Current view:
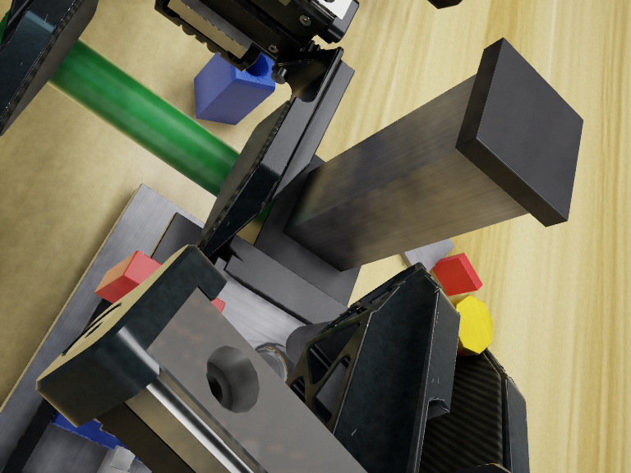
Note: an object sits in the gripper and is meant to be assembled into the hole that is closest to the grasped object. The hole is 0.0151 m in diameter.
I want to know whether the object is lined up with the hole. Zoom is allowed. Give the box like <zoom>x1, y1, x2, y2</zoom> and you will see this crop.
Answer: <zoom>190, 250, 370, 430</zoom>
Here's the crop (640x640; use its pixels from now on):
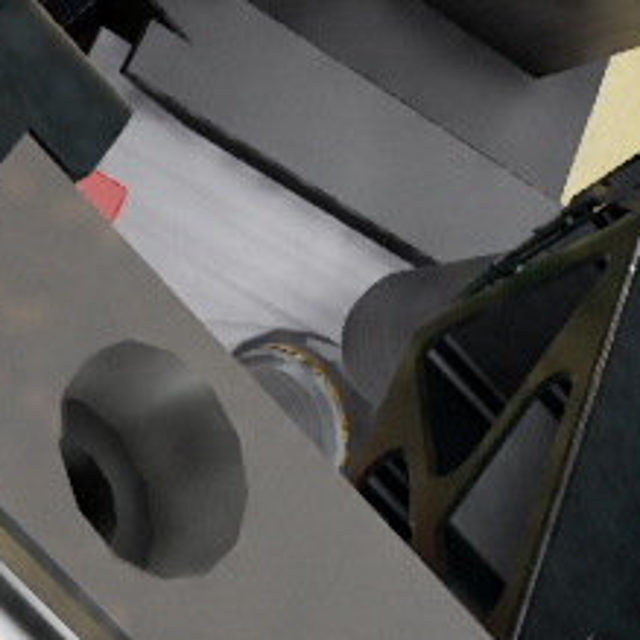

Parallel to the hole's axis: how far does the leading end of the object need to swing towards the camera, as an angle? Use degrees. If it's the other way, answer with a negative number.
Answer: 0

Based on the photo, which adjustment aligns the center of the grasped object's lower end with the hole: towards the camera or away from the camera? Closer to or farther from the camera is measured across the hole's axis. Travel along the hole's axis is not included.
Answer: Towards

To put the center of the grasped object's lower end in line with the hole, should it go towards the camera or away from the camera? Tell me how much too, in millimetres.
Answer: Towards, 8.1 mm

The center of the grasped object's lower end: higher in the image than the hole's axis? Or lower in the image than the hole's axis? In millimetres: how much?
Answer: Higher, 6.2 mm
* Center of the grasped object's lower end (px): (391, 346)
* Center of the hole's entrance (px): (291, 435)
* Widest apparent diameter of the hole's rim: 202 px
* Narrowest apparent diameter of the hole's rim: 172 px
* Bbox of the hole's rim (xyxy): [203, 335, 375, 536]
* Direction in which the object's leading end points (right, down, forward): [-0.56, 0.23, 0.79]
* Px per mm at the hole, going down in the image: 12.5
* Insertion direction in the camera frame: [-0.56, 0.23, 0.80]
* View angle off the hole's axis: 30°
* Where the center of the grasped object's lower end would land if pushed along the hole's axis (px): (366, 350)
